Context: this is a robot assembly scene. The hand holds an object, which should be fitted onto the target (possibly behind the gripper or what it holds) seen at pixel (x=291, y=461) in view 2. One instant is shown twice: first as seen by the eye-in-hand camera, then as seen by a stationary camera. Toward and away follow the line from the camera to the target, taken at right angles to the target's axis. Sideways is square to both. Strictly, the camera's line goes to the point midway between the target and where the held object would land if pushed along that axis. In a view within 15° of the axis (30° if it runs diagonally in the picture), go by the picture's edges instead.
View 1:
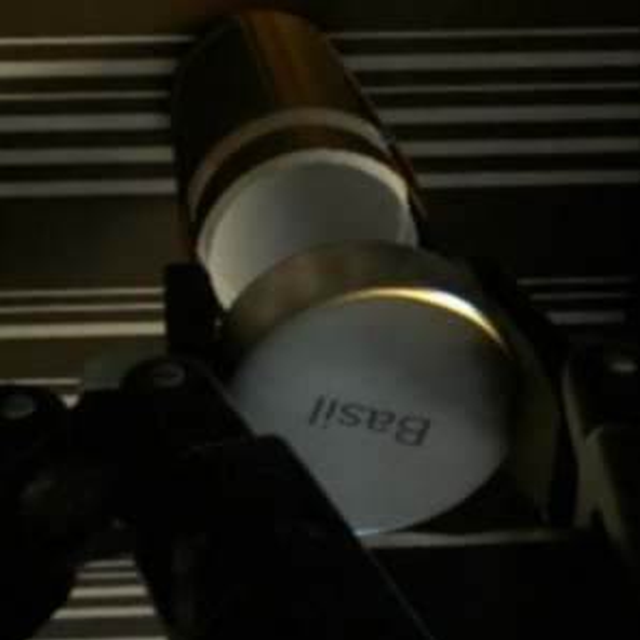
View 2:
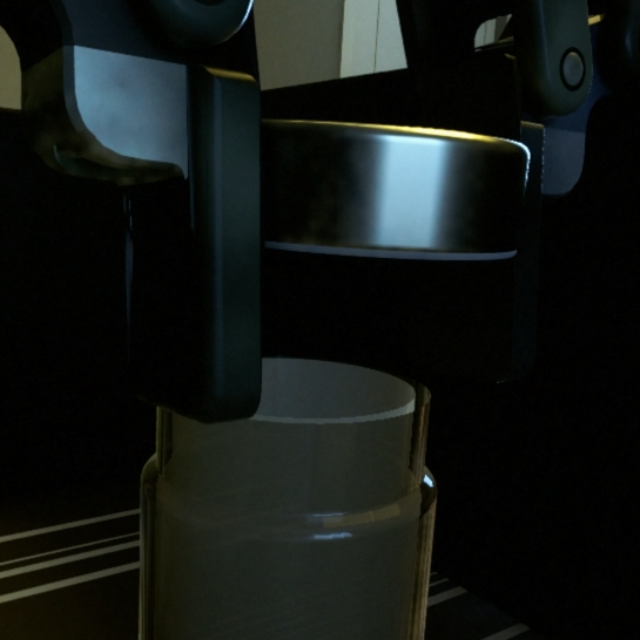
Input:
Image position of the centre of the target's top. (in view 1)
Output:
(302, 227)

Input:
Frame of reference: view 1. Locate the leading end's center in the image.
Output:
(351, 365)

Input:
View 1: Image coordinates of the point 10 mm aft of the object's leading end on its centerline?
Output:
(364, 405)

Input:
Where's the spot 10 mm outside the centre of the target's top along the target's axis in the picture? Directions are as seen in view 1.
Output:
(311, 253)

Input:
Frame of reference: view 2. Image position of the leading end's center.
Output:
(349, 241)

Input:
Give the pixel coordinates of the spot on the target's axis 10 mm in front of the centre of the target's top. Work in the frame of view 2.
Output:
(294, 397)

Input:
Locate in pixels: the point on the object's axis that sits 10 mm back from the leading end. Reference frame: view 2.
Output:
(355, 165)

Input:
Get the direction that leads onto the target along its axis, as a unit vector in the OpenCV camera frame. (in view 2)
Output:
[-0.06, 0.98, 0.20]

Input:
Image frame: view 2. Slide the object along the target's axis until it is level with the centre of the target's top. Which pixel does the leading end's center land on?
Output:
(334, 474)

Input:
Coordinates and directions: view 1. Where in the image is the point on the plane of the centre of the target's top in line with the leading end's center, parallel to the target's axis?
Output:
(315, 263)

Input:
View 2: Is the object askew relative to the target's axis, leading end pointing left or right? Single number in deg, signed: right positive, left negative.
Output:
-0.5

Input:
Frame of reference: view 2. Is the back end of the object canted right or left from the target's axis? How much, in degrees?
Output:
right, 0.5°

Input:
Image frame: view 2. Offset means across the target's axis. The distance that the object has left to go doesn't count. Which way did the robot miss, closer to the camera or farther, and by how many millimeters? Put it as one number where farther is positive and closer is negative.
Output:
-4.3 mm

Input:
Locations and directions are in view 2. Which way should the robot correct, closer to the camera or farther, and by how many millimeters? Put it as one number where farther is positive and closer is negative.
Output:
+4.3 mm

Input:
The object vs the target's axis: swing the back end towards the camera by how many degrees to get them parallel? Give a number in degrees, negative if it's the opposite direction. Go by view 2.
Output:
-1.1
